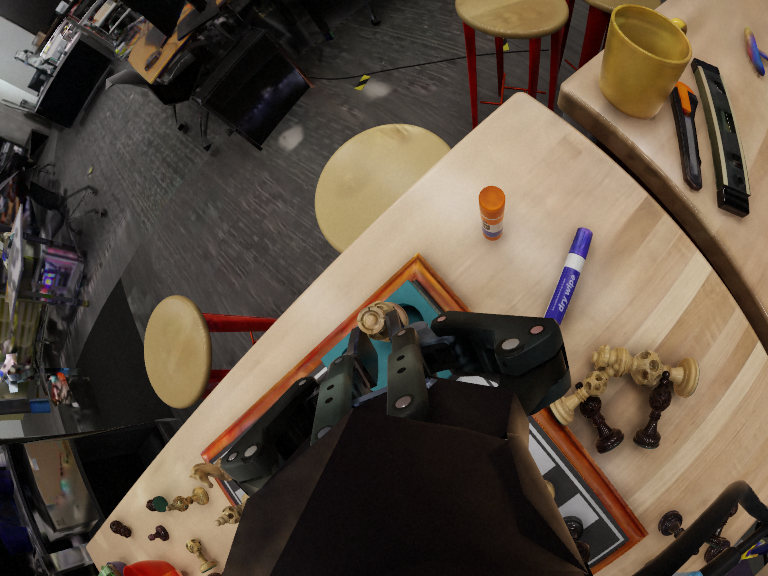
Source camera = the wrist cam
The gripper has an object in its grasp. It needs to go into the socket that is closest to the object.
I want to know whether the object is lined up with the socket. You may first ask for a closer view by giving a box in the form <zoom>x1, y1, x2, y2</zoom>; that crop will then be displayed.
<zoom>300, 240, 450, 390</zoom>
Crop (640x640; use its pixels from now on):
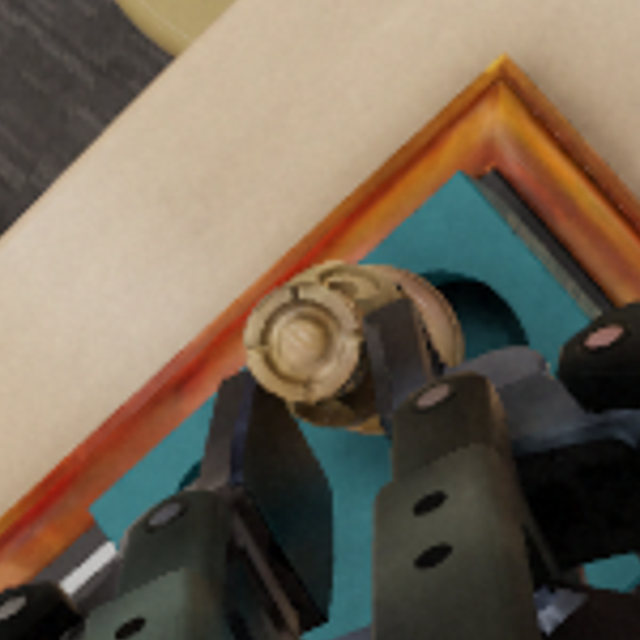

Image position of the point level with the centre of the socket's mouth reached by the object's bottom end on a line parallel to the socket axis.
x=392, y=351

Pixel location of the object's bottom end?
x=380, y=349

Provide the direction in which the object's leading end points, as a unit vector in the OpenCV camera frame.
[0.15, 0.12, 0.98]

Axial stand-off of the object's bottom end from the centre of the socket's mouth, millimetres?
Can't tell exactly when looking along the axis: probably 0 to 24 mm. A look from the side would help.

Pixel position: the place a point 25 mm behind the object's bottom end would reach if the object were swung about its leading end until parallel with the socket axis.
x=334, y=343

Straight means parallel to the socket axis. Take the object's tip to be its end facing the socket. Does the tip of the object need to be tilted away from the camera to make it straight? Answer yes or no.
no

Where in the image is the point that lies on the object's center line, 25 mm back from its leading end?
x=358, y=346

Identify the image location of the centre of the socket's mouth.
x=441, y=360

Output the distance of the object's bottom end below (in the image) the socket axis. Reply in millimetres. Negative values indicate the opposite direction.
-0.3

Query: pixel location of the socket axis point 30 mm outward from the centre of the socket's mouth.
x=394, y=353

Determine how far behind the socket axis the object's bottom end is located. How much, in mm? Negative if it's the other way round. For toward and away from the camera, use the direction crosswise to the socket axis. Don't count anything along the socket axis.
+9.4

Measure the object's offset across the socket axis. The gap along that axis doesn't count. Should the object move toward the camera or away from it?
toward
